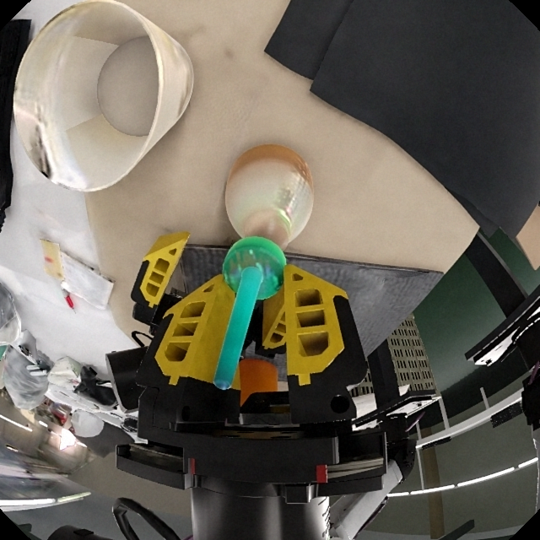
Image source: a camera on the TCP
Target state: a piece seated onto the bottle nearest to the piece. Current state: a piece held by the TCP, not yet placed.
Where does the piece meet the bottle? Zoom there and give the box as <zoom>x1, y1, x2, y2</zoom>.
<zoom>140, 140, 440, 440</zoom>
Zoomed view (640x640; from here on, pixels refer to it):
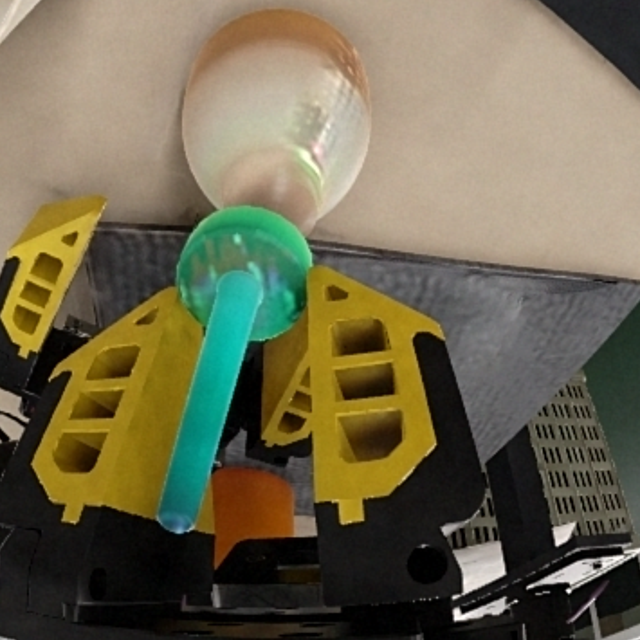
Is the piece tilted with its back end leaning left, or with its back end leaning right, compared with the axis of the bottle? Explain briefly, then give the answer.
Leading end at [248, 264]
50 mm back along its center line: [203, 404]
If it were straight, that would be at [232, 442]
The difference has a component of 29.3 px left
At about 5.61 px/mm, that's 29.3 / 5.61 = 5.2 mm
Its back end leans asin(5.2 / 50) = 6° that way, so its leading end points right
Answer: left
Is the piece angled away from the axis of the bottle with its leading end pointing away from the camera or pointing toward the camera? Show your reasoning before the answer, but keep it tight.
If it were straight, the piece would be seen about 41° from end-on
It's seen about 30° from end-on
Its back end leans 41 - 30 = 11° toward the camera, so its leading end points away from the camera
Answer: away
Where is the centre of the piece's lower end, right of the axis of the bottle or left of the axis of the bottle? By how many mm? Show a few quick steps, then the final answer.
Leading end at [248, 264], bottle at [270, 213]
Gap along the axis ≈ 12.8 mm
Pushed straight on, it lands at [251, 232]
Its miss has a component of 17.5 px left
Scale that way ≈ 3.81 px/mm
Offset = 17.5 / 3.81 = 4.6 mm
Answer: left, 4.6 mm
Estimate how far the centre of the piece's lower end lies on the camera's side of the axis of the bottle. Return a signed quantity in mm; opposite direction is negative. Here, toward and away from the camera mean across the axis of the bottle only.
-6.6
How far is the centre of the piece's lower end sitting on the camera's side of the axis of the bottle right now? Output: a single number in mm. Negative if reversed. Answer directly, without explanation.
-6.6
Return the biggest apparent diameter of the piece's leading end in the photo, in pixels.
128 px
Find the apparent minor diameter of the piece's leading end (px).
111 px
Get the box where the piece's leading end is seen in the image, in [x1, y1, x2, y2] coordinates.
[186, 204, 313, 317]
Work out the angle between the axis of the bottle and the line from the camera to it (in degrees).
36 degrees
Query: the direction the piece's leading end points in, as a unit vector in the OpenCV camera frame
[0.11, -0.50, 0.86]
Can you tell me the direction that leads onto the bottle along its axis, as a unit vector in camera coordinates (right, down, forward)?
[0.02, -0.68, 0.74]
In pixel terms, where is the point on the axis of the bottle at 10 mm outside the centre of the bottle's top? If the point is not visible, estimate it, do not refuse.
[269, 237]
